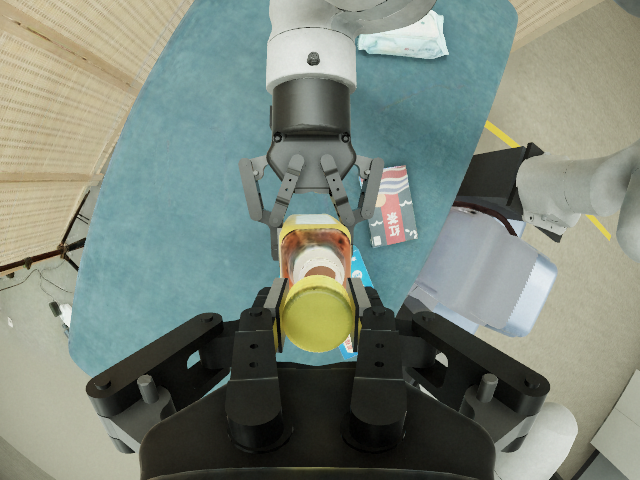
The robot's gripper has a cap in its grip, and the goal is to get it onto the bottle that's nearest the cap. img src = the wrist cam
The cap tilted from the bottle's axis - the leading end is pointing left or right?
Right

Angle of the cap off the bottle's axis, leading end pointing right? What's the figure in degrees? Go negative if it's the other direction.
+3.3
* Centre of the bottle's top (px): (320, 283)
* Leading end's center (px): (317, 305)
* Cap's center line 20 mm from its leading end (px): (317, 321)
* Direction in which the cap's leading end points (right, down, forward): [0.00, -0.14, 0.99]
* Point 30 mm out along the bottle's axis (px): (324, 300)
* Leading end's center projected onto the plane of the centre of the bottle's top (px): (314, 284)
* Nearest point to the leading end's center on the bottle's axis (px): (325, 304)
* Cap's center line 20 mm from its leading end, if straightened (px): (320, 321)
